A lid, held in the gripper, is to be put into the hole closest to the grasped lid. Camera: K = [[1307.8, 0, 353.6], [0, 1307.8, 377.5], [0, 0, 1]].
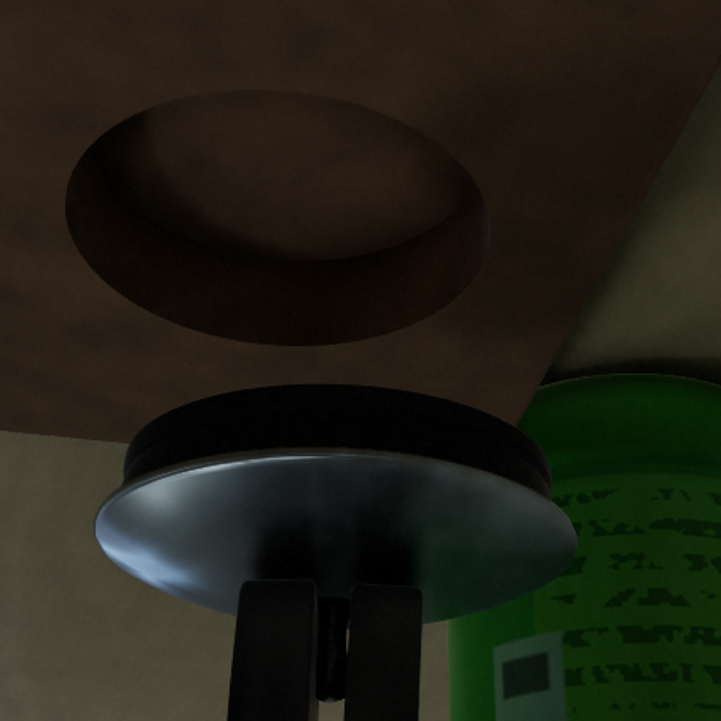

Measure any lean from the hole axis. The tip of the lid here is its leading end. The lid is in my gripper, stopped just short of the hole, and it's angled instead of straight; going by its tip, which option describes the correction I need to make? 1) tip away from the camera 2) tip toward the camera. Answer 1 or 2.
1

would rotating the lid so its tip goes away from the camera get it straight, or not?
yes

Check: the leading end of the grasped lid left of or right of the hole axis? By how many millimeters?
Right, 8.7 mm

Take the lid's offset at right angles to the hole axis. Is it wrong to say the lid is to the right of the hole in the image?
No

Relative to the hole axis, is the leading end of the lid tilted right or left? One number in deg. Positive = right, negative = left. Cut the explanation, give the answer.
-1

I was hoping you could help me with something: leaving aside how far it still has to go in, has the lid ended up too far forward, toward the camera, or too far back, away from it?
forward

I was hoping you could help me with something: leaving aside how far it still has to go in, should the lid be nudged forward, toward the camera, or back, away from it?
back
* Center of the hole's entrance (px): (278, 235)
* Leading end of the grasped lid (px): (337, 476)
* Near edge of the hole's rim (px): (282, 90)
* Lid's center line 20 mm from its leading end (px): (330, 657)
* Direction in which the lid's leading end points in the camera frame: [0.03, -0.89, 0.45]
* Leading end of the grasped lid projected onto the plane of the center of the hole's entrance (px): (350, 224)
